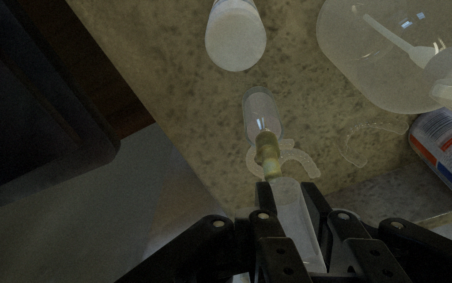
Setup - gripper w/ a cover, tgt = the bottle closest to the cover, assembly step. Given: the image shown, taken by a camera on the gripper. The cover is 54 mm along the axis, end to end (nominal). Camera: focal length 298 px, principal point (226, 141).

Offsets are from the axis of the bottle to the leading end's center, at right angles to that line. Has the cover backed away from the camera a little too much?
No
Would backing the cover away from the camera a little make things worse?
No
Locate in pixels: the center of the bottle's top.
(273, 178)
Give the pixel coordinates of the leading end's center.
(282, 191)
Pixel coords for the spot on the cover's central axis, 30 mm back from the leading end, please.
(292, 231)
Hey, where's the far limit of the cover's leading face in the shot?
(285, 205)
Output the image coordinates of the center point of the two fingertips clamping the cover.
(283, 198)
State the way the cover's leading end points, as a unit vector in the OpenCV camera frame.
[0.01, -0.50, 0.87]
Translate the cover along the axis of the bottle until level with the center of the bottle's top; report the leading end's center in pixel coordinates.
(275, 159)
